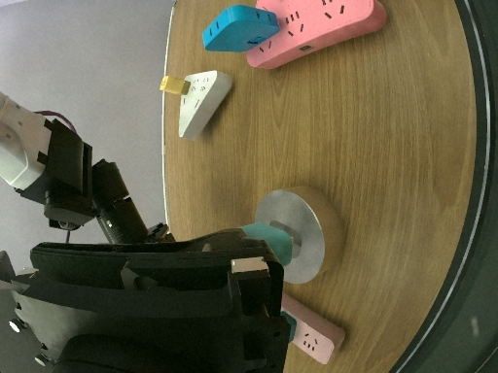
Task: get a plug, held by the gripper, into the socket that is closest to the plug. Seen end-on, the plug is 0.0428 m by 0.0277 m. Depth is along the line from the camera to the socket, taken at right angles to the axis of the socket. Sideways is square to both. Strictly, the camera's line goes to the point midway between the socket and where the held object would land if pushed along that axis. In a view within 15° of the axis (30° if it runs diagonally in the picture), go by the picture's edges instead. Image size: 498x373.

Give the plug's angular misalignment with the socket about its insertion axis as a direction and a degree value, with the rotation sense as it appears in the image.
anticlockwise 6 deg
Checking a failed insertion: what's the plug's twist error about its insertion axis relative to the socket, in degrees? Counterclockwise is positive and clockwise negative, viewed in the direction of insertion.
6°
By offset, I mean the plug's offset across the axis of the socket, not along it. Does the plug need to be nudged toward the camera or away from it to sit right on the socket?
Away from it
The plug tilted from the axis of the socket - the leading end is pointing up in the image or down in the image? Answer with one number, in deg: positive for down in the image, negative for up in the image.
0
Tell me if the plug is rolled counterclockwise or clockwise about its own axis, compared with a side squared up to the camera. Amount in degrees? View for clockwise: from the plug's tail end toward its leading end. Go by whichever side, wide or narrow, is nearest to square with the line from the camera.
Clockwise, 32 deg
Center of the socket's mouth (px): (283, 238)
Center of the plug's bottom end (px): (287, 237)
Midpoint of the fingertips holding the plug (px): (221, 251)
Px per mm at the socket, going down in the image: 1.1
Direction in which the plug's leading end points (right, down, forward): [0.82, -0.11, 0.56]
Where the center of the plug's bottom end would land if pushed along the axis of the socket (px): (299, 233)
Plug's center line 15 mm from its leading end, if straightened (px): (273, 242)
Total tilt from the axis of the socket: 1 deg
